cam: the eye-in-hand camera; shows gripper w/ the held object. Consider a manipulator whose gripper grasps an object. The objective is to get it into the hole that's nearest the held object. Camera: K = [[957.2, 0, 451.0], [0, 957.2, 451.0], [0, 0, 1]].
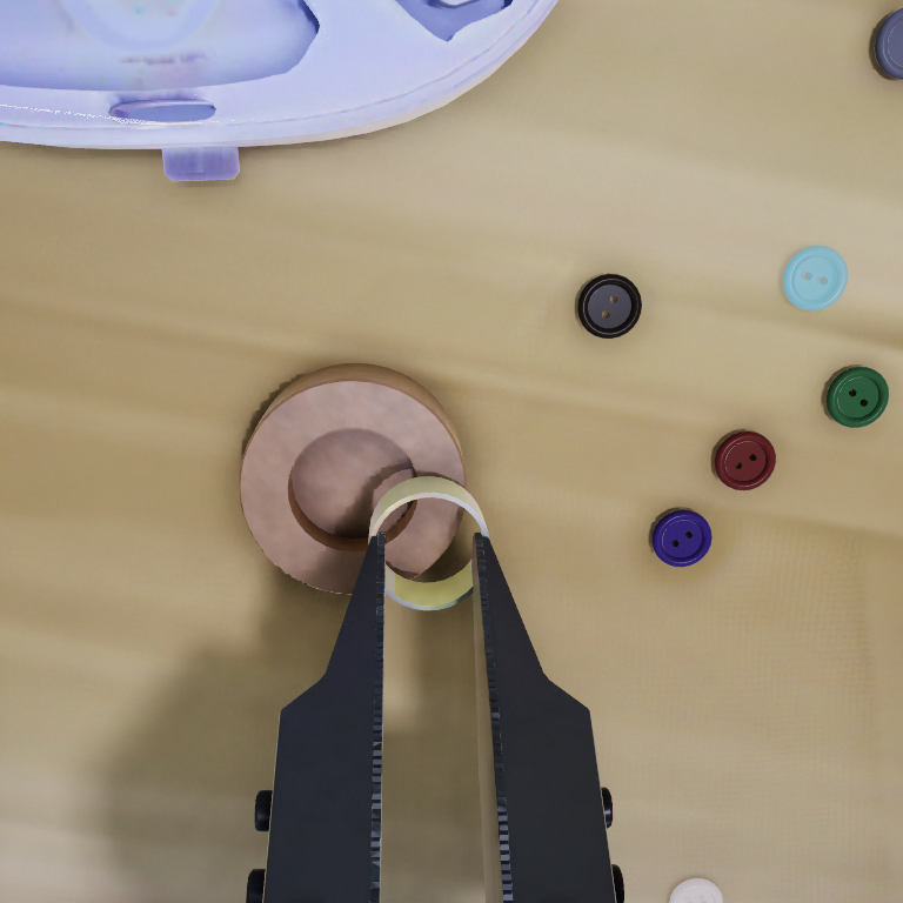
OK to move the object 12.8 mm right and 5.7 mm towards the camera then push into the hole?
Not yet. That move goes the wrong way. Swing the object's back end 4° away from the camera, pivoting on its leading end. Move the object 12.8 mm left and 5.7 mm towards the camera. Then push it straight in.
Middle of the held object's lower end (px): (427, 532)
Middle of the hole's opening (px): (353, 490)
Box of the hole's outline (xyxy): [287, 427, 418, 551]
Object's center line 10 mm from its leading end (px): (429, 550)
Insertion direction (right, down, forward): [-0.05, -0.27, 0.96]
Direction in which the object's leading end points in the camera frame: [-0.06, -0.21, 0.98]
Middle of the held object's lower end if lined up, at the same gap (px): (352, 497)
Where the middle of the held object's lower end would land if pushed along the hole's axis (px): (426, 525)
